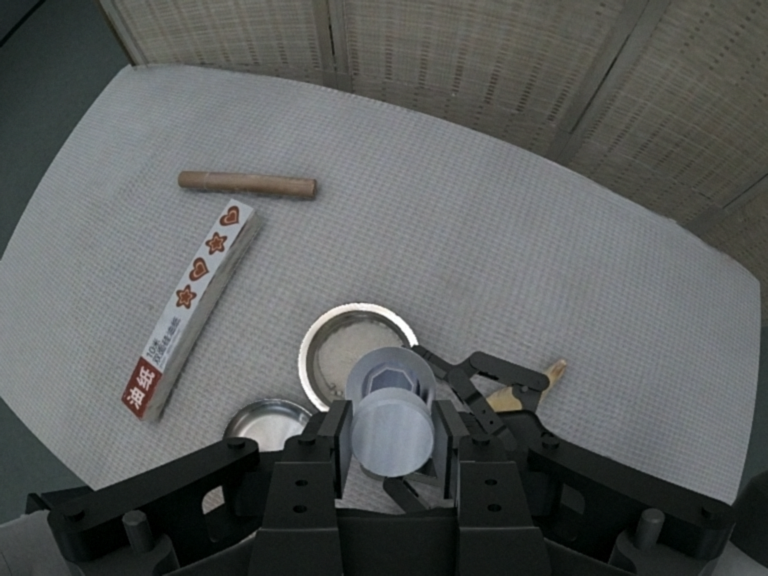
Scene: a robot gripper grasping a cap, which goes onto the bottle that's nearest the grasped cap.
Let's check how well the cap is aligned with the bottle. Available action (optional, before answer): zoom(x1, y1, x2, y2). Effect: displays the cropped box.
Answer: zoom(290, 370, 490, 570)
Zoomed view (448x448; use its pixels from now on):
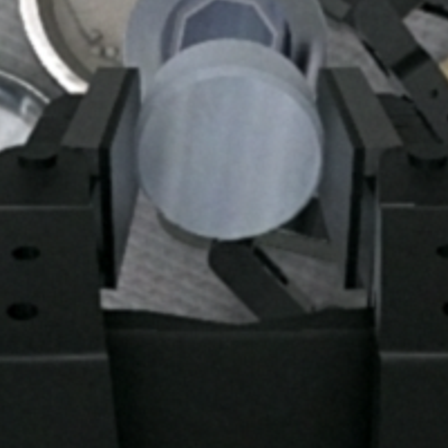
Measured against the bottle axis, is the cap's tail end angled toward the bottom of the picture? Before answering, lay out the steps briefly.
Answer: Leading end at (228, 122)
10 mm back along its center line: (228, 143)
If it were straight, that would be at (229, 125)
The difference has a component of 18.3 px toward the bottom of the picture
At about 5.89 px/mm, that's 18.3 / 5.89 = 3.1 mm
Its tail end leans asin(3.1 / 10) = 18° that way, so its leading end points toward the top of the picture
Answer: Yes
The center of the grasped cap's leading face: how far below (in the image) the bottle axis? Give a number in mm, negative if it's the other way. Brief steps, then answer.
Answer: Leading end at (228, 122), bottle at (226, 43)
Gap along the axis ≈ 38.1 mm
Pushed straight on, it lands at (226, 111)
Its miss has a component of 67.8 px toward the bottom of the picture
Scale that way ≈ 4.43 px/mm
Offset = 67.8 / 4.43 = 15.3 mm
Answer: 15.3
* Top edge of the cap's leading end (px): (228, 38)
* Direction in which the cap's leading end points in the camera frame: [0.02, -0.02, 1.00]
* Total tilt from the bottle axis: 18°
